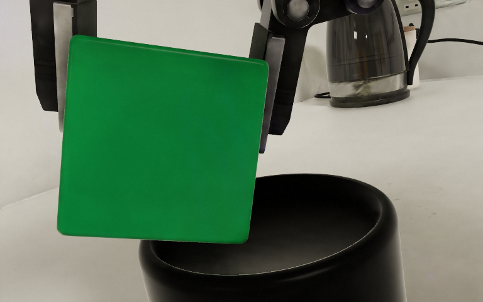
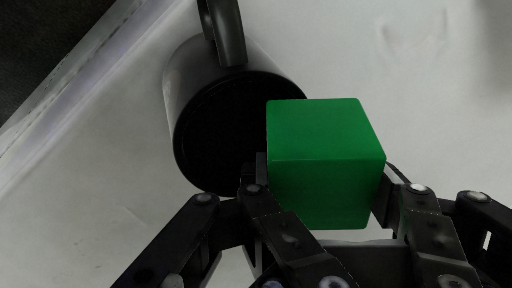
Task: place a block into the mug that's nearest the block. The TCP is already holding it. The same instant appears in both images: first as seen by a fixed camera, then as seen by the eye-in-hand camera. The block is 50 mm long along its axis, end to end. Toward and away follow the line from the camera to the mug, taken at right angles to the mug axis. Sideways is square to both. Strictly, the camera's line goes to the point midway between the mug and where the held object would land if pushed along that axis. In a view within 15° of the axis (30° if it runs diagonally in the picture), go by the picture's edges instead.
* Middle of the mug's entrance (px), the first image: [262, 212]
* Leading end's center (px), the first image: [157, 215]
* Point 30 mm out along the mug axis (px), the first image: [248, 128]
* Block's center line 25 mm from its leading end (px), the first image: [164, 137]
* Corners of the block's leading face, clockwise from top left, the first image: [89, 192], [223, 201], [248, 246], [54, 237]
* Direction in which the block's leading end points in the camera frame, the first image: [-0.11, 0.99, 0.11]
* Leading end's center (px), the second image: [309, 134]
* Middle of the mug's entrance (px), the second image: [248, 143]
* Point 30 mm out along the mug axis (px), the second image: [264, 174]
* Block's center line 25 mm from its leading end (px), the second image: [314, 163]
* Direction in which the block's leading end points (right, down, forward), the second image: [0.01, -0.62, 0.78]
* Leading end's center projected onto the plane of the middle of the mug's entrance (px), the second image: [302, 127]
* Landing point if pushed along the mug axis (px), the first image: [163, 240]
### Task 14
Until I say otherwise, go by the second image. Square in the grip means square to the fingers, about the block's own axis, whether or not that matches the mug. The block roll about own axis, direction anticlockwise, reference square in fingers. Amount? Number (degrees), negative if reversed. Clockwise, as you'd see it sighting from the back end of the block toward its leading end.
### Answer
1
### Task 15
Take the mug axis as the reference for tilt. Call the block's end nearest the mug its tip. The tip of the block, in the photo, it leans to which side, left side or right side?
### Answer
right
